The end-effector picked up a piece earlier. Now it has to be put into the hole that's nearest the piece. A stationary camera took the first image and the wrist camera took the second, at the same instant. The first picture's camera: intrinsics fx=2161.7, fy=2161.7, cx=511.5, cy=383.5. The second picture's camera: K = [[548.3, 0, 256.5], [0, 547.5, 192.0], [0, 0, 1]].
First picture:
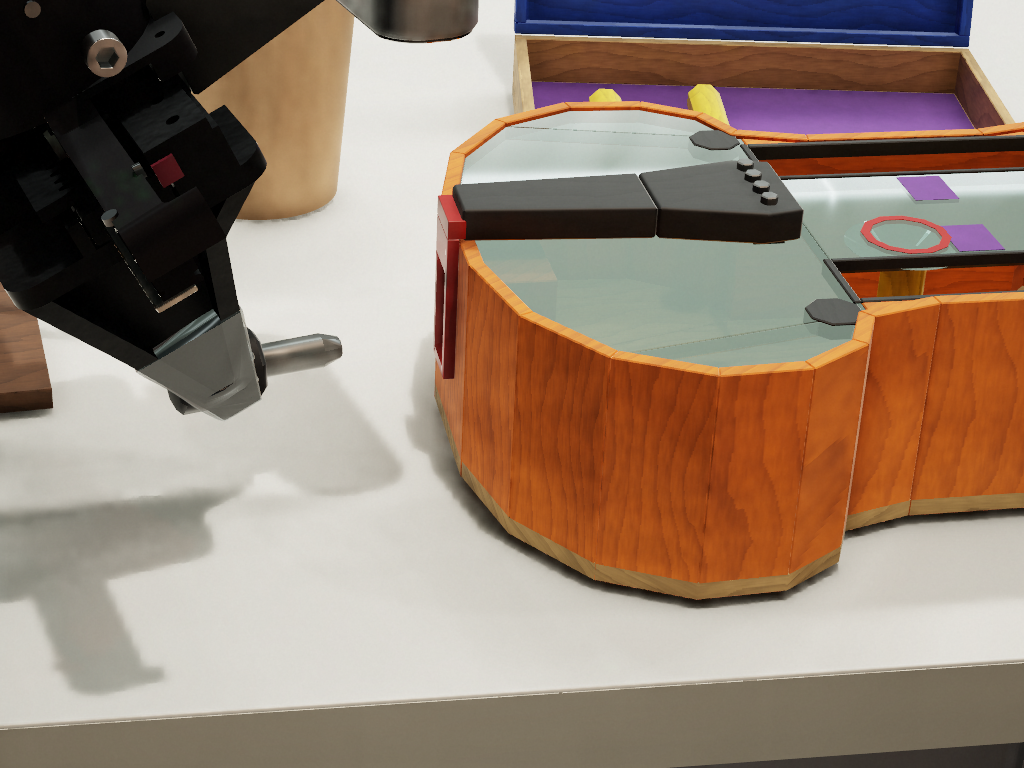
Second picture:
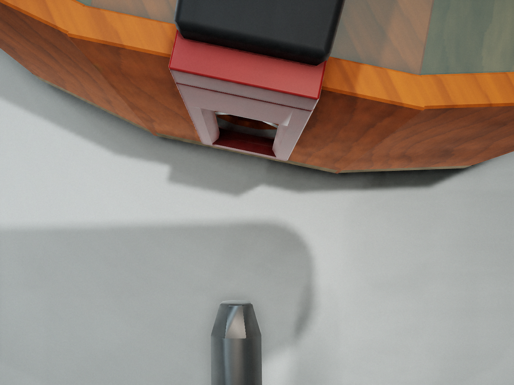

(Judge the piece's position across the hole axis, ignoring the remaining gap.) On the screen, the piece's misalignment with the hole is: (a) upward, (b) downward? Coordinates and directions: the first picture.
(b) downward
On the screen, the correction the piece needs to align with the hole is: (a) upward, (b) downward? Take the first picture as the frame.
(a) upward
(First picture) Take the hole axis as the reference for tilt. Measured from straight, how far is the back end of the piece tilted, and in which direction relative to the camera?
10°, toward the camera
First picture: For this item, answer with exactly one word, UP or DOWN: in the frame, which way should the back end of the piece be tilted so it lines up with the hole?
UP
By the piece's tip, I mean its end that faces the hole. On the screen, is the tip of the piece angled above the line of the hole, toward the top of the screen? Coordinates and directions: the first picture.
Yes
